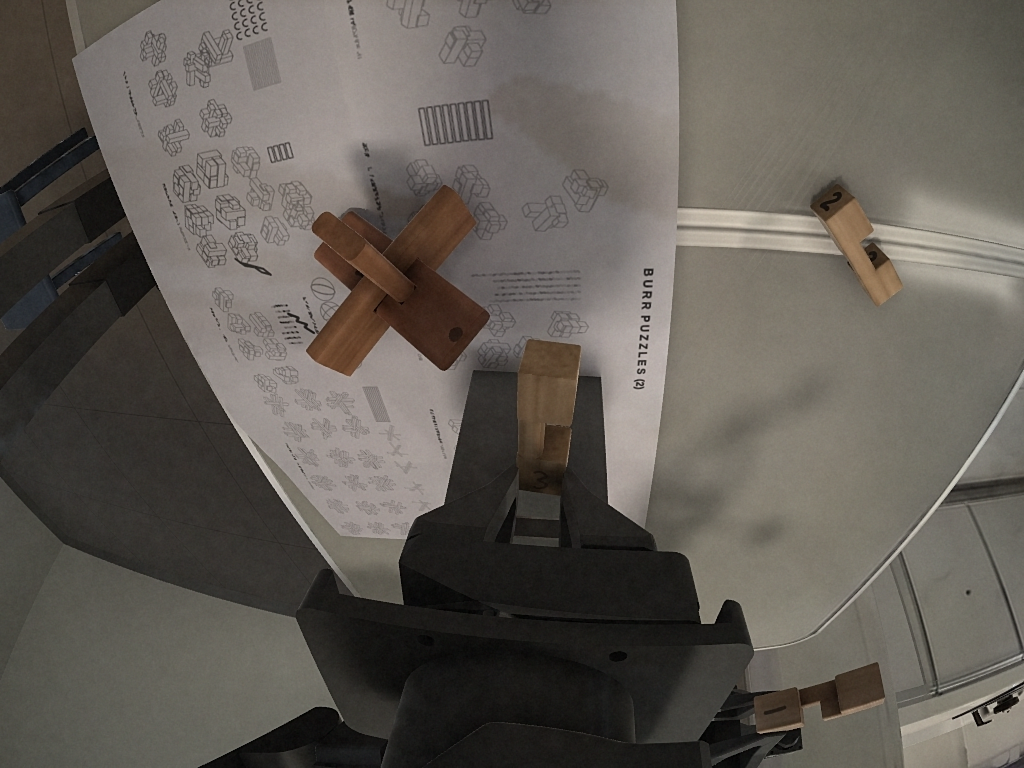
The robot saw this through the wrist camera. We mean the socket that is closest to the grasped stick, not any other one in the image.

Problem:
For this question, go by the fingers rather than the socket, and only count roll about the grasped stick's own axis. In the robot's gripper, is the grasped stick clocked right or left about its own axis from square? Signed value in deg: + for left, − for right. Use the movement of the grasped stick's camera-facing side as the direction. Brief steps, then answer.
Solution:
Across its leading end, its midline runs from (519, 472) to (564, 479)
Square in the fingers, that would run from (519, 474) to (565, 477)
So it's rolled about 5° left
Answer: 5

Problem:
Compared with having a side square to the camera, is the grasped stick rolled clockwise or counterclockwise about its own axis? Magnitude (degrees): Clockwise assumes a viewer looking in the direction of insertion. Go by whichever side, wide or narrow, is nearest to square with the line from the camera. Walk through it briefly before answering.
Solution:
Across its leading end, its midline runs from (519, 472) to (564, 479)
Square to the camera, that would run from (519, 474) to (565, 477)
So it's rolled about 5° clockwise
Answer: Clockwise, 5°

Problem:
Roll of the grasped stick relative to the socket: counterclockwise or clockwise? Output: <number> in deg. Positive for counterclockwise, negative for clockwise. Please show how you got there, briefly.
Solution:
Across its leading end, its midline runs from (519, 472) to (564, 479)
Matched to the socket, that would run from (519, 474) to (565, 477)
So it's rolled about 6° clockwise
Answer: -6

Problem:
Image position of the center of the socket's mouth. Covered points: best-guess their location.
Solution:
(539, 496)

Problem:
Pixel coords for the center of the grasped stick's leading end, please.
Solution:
(542, 475)

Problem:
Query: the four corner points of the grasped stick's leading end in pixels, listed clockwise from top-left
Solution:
(523, 455), (567, 461), (562, 497), (515, 490)

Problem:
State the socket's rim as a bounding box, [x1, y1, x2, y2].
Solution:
[513, 475, 565, 518]

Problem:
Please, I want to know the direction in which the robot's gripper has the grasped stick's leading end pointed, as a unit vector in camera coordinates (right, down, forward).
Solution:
[0.00, 0.74, 0.67]

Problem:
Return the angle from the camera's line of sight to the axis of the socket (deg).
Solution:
35°

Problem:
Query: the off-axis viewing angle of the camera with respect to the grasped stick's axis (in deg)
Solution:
38°

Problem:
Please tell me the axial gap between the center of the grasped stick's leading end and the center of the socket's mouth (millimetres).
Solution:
15.1 mm

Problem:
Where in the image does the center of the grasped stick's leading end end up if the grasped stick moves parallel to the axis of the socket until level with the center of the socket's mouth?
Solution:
(540, 496)

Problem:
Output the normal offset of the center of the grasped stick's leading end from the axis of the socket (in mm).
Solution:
0.6 mm
